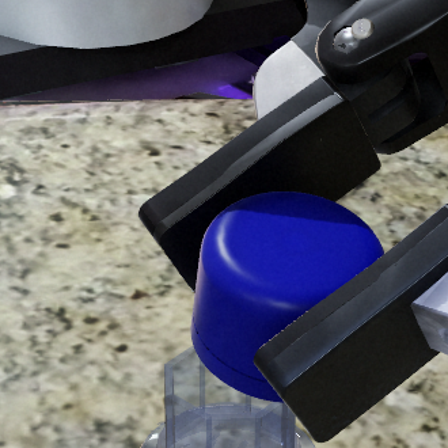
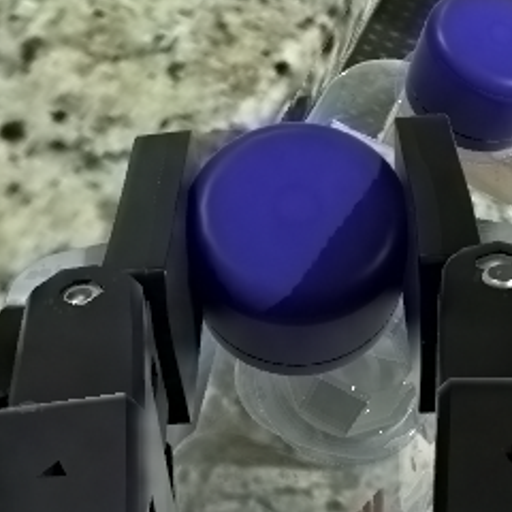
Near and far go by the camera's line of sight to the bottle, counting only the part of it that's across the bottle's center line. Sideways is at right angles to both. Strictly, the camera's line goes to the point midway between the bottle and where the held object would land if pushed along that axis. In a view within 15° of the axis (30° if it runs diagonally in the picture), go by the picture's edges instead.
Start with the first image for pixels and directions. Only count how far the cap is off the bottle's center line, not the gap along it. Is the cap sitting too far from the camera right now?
No
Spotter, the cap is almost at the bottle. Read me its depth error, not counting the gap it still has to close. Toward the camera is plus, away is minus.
+12.2 mm
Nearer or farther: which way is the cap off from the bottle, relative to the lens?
Nearer
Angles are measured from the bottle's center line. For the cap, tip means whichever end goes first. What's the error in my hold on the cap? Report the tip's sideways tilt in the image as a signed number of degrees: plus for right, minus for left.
-5°
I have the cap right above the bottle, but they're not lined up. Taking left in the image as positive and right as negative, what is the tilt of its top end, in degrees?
-5°
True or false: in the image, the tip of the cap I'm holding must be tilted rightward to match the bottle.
True
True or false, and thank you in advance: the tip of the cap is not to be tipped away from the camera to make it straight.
True
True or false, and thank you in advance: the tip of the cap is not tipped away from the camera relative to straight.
False
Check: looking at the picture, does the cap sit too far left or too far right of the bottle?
Too far right
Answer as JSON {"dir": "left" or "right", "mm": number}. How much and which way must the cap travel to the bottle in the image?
{"dir": "left", "mm": 8.2}
